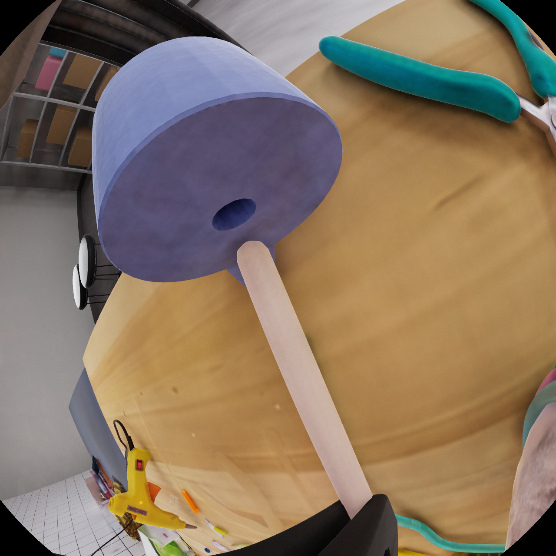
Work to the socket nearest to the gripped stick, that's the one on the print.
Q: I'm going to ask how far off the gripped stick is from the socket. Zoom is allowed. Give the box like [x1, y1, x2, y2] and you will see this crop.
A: [160, 150, 380, 370]
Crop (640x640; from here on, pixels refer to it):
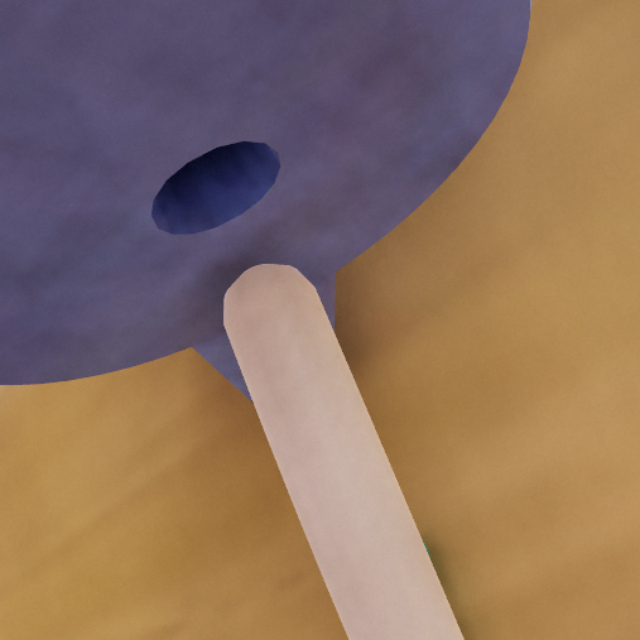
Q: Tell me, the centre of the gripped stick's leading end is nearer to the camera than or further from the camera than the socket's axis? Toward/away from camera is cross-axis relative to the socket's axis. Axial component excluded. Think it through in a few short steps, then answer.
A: Leading end at (255, 272), socket at (216, 190)
Gap along the axis ≈ 2.9 mm
Pushed straight in, it lands at (240, 244)
Its miss has a component of 58.6 px further from the camera
Scale that way ≈ 6.38 px/mm
Offset = 58.6 / 6.38 = 9.2 mm
Answer: further
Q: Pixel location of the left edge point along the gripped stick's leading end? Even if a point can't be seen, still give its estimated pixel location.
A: (218, 288)
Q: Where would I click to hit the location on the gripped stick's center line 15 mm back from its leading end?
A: (328, 447)
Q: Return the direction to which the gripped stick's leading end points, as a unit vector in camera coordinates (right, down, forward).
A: [-0.39, -0.89, 0.23]
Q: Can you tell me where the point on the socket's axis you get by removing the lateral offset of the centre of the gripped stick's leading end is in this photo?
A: (234, 221)
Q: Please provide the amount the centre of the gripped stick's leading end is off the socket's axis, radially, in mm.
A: 9.2
